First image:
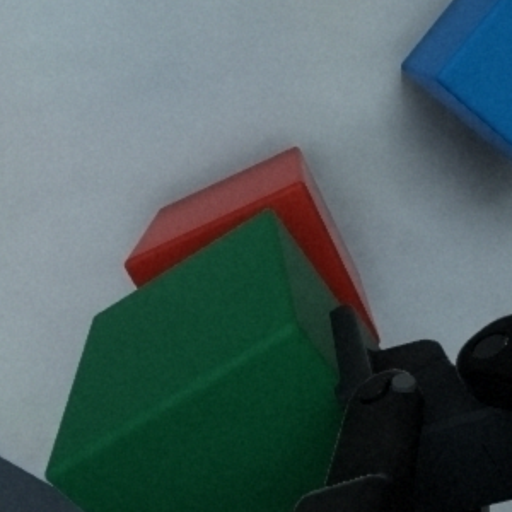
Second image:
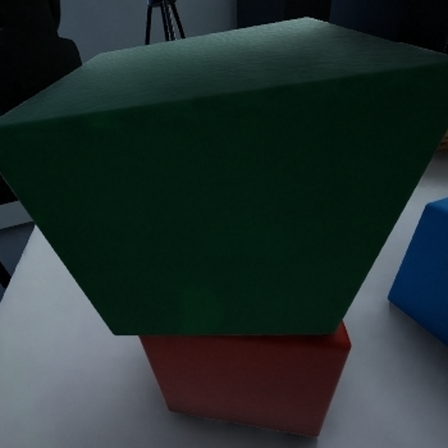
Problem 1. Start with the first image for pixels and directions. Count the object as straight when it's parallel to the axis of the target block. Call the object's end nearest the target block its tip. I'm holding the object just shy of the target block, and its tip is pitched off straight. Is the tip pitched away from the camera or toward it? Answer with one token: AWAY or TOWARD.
TOWARD
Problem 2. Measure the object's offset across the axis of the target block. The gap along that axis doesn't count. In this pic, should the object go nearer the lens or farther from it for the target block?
Nearer
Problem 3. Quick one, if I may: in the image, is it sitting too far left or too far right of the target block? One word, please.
left
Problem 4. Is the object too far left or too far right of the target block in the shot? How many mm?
Left, 3.8 mm
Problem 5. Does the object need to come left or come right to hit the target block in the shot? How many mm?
Right, 3.8 mm
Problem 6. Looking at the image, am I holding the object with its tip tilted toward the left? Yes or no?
Yes
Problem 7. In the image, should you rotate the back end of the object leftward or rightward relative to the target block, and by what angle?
Leftward, 6.3°
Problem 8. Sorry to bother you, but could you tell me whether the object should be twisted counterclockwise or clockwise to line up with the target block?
Clockwise
